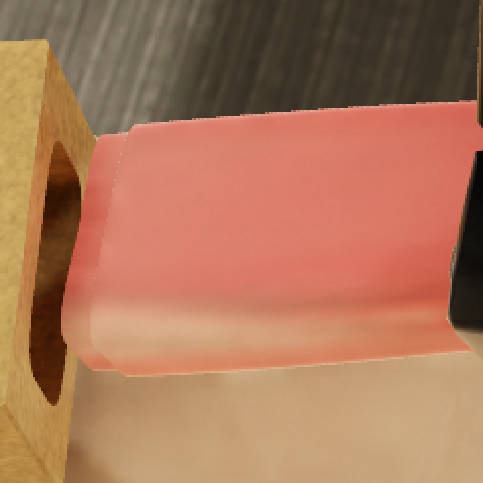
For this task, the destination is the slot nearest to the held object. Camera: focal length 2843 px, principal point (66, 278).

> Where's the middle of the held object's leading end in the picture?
(99, 251)

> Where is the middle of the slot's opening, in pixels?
(56, 272)

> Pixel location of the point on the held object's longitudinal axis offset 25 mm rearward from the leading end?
(226, 243)

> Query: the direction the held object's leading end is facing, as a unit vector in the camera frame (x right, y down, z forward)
[-0.88, 0.06, 0.48]

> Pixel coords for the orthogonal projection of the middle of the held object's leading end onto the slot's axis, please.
(97, 271)

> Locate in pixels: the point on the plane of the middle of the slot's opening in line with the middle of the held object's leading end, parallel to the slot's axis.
(57, 253)

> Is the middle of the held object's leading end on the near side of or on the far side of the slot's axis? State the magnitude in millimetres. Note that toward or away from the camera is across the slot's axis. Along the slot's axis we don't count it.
1 mm to the far side

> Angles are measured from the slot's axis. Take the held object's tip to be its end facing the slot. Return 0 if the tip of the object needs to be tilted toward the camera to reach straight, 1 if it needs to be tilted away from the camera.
0

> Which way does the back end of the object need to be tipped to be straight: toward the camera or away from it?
The back end needs to be tipped away from the camera.

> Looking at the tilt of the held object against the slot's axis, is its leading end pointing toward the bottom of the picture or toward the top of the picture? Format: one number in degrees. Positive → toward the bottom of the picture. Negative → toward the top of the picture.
2

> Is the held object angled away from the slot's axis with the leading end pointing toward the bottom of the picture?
yes

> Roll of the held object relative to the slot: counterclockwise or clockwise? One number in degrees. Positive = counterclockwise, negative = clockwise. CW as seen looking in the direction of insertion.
0

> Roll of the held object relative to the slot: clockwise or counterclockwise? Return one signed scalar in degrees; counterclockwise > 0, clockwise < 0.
0
